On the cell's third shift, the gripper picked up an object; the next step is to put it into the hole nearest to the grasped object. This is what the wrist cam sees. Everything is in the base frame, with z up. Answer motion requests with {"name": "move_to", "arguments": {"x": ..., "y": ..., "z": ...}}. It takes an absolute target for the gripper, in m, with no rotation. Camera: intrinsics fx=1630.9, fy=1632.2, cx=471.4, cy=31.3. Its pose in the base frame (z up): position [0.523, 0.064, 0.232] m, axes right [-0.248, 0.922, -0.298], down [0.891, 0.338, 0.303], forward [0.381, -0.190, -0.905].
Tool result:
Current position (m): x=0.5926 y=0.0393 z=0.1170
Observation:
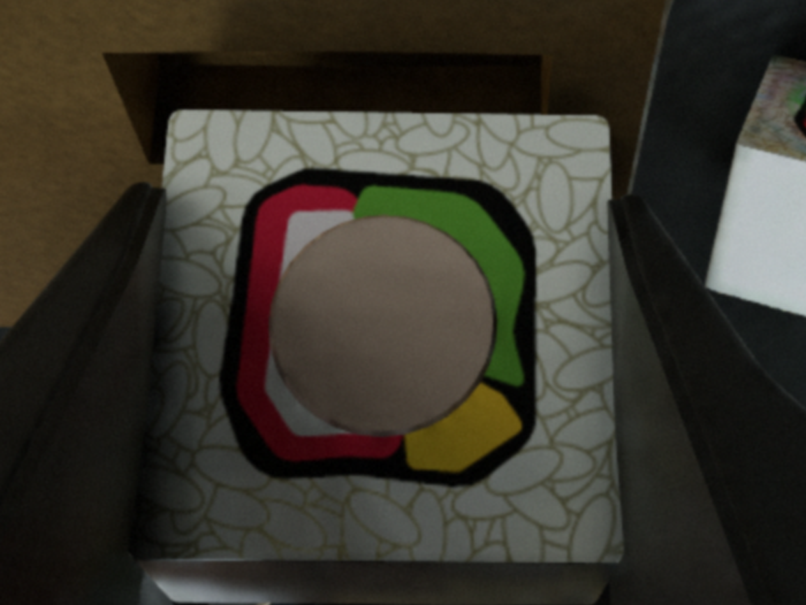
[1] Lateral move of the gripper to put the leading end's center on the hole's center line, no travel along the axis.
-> {"name": "move_to", "arguments": {"x": 0.5950, "y": 0.0344, "z": 0.1177}}
